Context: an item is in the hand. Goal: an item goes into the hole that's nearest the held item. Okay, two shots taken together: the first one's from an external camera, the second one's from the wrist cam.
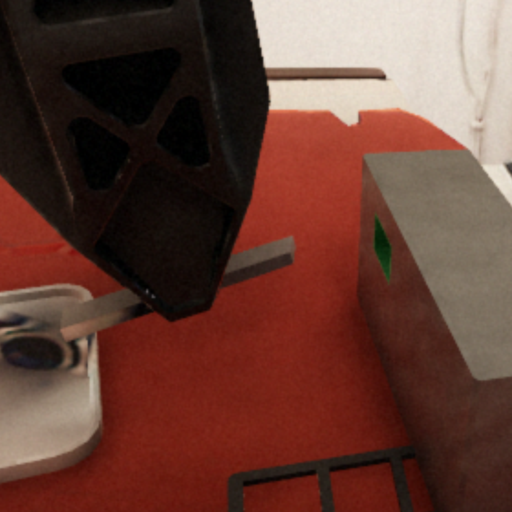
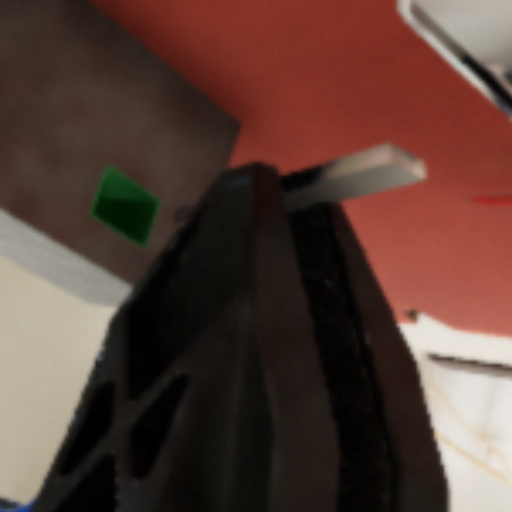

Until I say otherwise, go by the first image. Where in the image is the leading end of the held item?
(298, 246)

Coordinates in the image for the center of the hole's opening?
(382, 247)

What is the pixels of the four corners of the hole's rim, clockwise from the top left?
(375, 214), (391, 247), (388, 282), (374, 248)

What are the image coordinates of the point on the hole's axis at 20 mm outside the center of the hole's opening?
(246, 259)

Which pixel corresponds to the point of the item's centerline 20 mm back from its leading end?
(152, 294)

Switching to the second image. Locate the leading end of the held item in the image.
(182, 225)

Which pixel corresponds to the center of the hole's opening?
(126, 207)

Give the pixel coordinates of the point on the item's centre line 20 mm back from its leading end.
(319, 188)

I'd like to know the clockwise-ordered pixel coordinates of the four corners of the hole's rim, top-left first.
(109, 167), (158, 201), (143, 246), (91, 213)

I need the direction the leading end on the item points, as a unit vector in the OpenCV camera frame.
[-0.67, 0.29, 0.68]

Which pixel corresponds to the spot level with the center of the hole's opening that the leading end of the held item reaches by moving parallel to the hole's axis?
(104, 221)

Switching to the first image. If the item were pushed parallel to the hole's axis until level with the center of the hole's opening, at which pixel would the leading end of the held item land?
(387, 239)

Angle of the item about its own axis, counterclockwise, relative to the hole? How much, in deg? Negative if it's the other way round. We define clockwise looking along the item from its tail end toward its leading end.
+9.4

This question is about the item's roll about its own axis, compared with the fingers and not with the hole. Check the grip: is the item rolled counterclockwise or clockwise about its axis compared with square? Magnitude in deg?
5.8° counterclockwise

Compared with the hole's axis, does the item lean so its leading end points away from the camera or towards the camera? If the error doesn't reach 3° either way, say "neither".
neither

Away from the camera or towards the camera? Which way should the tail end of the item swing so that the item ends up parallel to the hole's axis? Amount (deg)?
0.7° away

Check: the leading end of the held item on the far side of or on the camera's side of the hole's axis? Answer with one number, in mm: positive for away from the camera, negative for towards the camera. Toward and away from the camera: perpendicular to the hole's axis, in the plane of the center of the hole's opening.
-3.9

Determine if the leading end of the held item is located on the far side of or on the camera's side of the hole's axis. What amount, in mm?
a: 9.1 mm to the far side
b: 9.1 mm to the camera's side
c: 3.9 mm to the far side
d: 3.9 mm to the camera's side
d

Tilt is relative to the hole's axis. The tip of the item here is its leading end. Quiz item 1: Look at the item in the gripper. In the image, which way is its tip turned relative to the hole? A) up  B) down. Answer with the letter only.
A

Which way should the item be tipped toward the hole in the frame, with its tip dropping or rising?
dropping

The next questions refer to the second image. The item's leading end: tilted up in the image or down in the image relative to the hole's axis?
down

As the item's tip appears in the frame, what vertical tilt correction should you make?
Tip tilted up
